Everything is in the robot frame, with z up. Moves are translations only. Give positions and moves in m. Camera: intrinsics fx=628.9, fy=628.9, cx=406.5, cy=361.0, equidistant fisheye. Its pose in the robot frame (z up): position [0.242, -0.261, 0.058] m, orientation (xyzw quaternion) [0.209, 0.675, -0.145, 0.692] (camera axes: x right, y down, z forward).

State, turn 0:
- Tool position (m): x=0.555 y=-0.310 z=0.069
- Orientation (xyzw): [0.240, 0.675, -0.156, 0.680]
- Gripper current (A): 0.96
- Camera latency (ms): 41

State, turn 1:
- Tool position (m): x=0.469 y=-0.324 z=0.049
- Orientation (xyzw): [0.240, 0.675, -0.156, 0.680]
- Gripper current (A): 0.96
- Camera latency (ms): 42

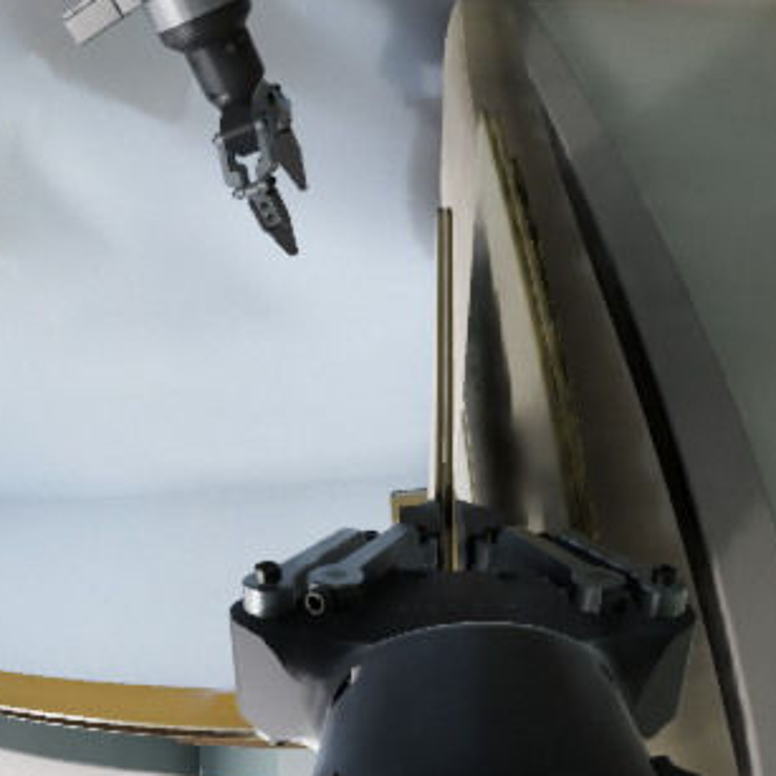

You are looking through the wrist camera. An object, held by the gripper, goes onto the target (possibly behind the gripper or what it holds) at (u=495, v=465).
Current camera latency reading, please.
42 ms
